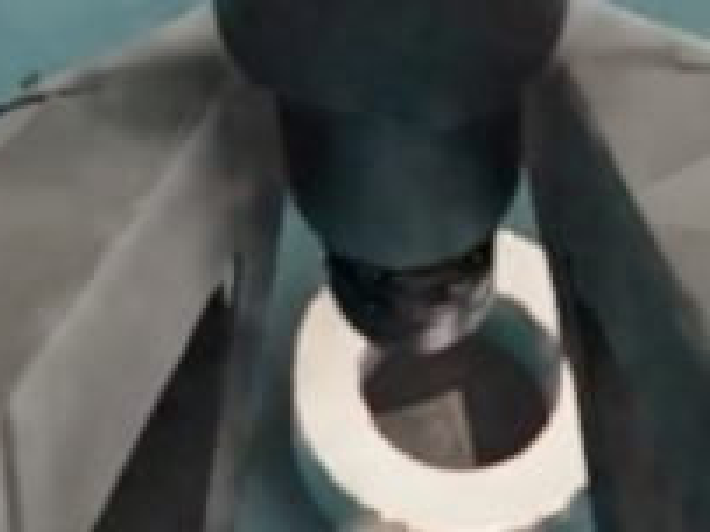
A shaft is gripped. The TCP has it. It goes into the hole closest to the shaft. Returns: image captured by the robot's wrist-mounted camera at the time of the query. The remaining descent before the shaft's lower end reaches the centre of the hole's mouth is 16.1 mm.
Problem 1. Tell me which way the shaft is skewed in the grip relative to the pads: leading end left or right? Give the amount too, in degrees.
left, 1 deg
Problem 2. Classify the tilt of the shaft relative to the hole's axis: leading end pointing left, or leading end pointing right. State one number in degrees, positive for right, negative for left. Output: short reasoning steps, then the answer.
Leading end at (414, 285)
30 mm back along its center line: (399, 74)
If it were straight, that would be at (436, 75)
The difference has a component of 36.7 px left
At about 17.04 px/mm, that's 36.7 / 17.04 = 2.2 mm
Its tail end leans asin(2.2 / 30) = 4° that way, so its leading end points right
Answer: 4
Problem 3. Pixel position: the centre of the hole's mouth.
(460, 375)
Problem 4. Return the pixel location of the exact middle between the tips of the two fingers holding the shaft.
(401, 53)
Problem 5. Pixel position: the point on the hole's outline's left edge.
(358, 362)
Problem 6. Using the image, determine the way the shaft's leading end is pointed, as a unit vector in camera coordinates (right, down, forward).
[0.01, 0.44, 0.90]
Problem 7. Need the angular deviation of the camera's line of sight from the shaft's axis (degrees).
25 deg
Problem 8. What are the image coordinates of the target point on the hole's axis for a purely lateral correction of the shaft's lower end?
(473, 287)
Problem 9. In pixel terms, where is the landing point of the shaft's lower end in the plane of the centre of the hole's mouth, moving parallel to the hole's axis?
(404, 374)
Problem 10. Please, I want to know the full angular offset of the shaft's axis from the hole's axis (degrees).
4 deg
